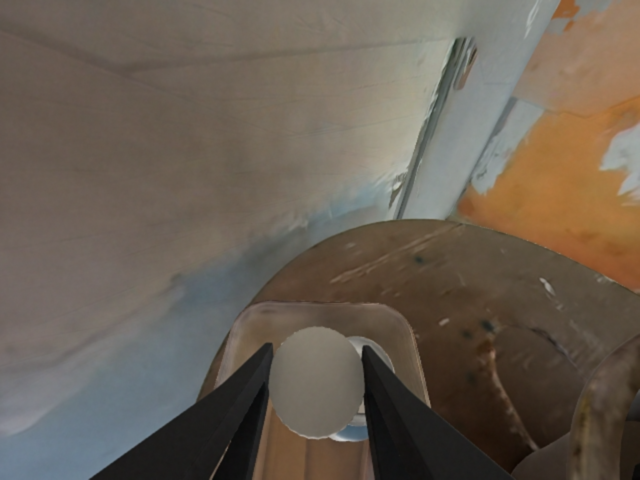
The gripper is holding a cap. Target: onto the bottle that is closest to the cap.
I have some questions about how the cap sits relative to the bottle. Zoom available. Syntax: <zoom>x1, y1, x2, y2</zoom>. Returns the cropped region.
<zoom>140, 170, 450, 480</zoom>
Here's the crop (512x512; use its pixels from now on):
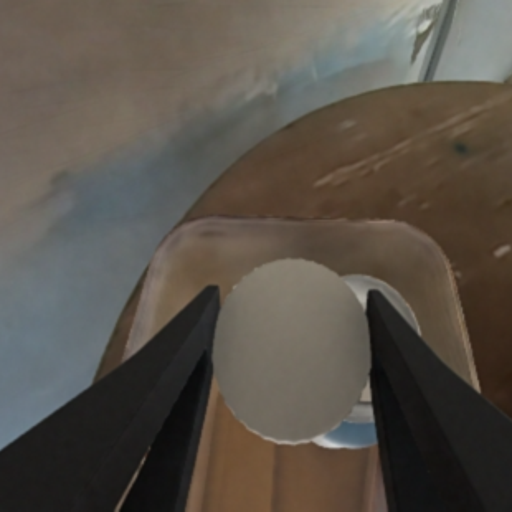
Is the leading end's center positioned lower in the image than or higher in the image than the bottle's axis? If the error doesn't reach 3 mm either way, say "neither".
lower
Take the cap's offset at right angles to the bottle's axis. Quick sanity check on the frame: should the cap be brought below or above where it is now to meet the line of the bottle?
Above
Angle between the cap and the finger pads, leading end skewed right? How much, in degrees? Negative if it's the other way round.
0
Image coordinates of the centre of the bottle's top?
[362, 334]
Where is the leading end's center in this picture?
[292, 348]
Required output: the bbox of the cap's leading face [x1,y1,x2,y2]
[218, 274, 365, 444]
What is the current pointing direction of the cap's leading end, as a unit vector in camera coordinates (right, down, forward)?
[-0.01, 0.67, 0.74]
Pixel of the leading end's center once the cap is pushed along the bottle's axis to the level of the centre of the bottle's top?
[292, 350]
